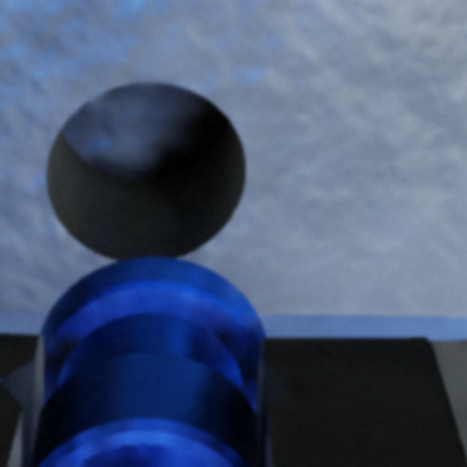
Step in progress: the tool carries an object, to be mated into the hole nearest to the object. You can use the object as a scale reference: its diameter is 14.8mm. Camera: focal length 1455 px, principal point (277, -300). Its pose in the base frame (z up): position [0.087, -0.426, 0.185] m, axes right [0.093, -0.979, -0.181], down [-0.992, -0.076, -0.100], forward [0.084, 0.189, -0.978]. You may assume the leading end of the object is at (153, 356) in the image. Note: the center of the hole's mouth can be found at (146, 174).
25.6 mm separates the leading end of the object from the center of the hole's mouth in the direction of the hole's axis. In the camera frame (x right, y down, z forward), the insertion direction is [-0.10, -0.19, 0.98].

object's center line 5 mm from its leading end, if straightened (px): (154, 408)
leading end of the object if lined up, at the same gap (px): (150, 378)
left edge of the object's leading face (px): (36, 359)
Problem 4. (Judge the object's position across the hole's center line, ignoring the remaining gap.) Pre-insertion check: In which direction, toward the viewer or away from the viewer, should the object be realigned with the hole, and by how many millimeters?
Away from the viewer, 1.6 mm
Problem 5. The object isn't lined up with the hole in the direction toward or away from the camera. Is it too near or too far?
Too near
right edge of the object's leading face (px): (268, 353)
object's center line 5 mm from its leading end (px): (149, 408)
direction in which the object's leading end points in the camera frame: [-0.04, -0.18, 0.98]
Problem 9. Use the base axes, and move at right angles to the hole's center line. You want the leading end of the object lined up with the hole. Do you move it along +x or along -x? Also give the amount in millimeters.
-x, 1.5 mm
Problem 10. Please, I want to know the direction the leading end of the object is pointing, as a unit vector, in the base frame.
[0.26, 0.24, -0.93]
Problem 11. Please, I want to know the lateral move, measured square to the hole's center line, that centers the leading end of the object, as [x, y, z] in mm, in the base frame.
[-1.5, 0.1, -0.4]
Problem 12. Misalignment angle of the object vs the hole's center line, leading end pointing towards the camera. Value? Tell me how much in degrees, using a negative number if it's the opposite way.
-1
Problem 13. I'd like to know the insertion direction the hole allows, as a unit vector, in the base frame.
[0.26, 0.30, -0.92]
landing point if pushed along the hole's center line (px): (148, 156)
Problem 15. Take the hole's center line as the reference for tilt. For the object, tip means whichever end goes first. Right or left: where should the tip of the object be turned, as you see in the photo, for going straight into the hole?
left
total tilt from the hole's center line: 3°
